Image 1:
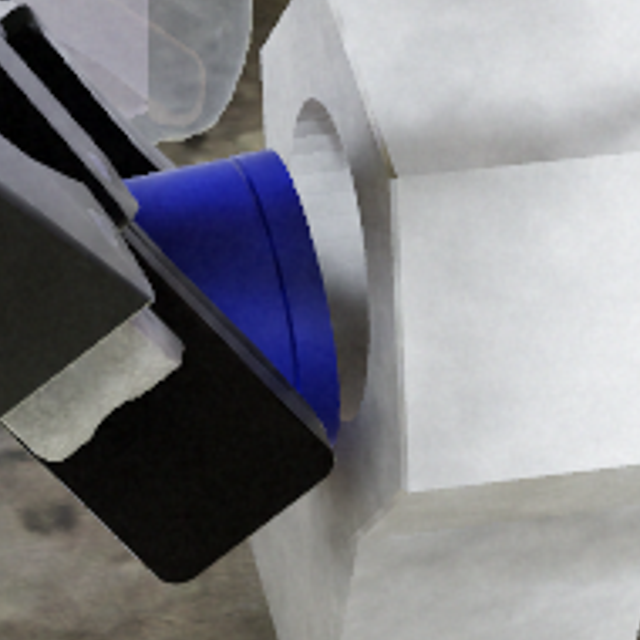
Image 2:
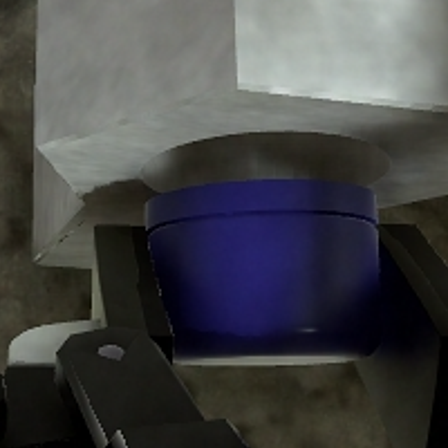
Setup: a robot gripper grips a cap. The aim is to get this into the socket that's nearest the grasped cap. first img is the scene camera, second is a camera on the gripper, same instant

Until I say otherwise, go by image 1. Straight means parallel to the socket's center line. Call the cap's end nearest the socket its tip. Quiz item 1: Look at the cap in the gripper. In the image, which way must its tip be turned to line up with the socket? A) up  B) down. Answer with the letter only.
B

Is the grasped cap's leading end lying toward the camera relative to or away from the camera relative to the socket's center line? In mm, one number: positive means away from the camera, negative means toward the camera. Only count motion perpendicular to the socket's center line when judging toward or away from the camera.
2.4
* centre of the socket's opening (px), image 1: [328, 260]
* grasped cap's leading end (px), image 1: [298, 299]
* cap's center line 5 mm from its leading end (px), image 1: [251, 308]
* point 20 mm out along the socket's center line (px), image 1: [137, 281]
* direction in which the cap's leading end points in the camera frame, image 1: [0.95, -0.20, 0.24]
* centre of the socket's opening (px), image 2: [263, 172]
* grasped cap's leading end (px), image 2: [258, 202]
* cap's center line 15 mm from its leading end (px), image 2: [263, 310]
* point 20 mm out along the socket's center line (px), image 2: [270, 316]
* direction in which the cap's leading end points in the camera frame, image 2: [-0.01, -0.98, 0.19]
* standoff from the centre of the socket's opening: 3.1 mm
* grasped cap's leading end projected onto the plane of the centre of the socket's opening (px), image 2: [257, 181]
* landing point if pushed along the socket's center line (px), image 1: [327, 296]
